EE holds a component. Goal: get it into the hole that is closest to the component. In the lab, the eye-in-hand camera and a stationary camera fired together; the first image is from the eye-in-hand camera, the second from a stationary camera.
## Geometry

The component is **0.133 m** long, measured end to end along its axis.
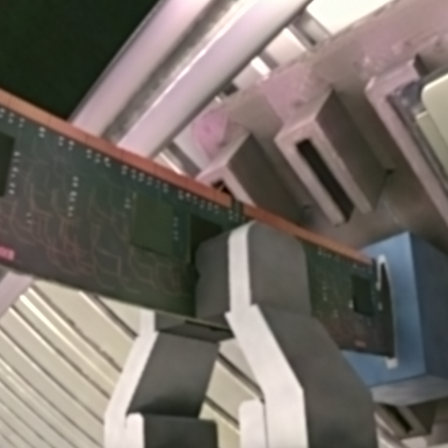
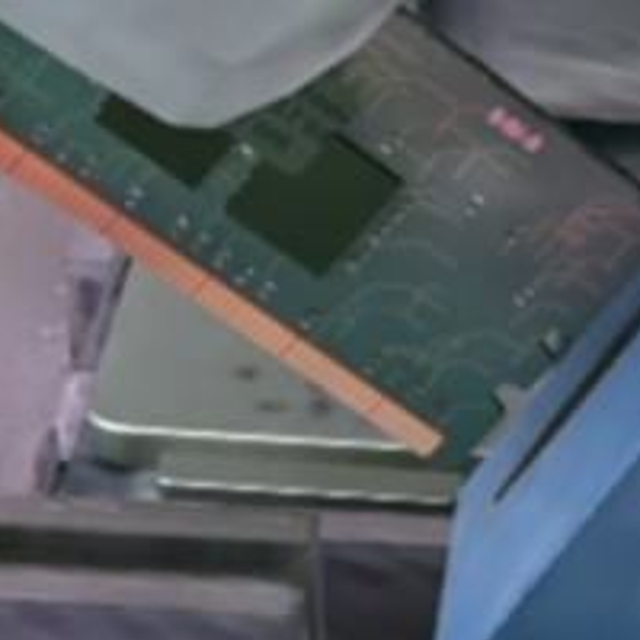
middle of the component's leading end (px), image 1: (381, 307)
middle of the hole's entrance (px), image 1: (386, 309)
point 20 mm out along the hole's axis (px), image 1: (349, 293)
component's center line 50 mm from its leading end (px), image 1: (270, 274)
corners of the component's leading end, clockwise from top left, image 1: (372, 260), (376, 259), (389, 356), (385, 357)
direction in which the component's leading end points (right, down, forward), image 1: [0.65, 0.40, 0.64]
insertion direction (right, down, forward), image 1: [0.65, 0.47, 0.60]
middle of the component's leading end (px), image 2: (565, 348)
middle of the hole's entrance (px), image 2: (600, 368)
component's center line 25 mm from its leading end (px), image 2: (310, 167)
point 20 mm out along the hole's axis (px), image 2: (387, 239)
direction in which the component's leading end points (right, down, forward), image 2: [0.77, 0.52, 0.37]
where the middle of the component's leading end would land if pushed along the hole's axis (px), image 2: (599, 369)
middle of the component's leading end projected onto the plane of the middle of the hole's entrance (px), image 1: (386, 309)
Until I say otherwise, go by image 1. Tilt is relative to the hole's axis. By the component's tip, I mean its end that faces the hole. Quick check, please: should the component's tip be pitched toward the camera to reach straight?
Yes
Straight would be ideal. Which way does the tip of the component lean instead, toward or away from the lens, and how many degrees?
Away from the lens, 3°
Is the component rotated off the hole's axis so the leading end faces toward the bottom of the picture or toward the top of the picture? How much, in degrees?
up, 4 degrees
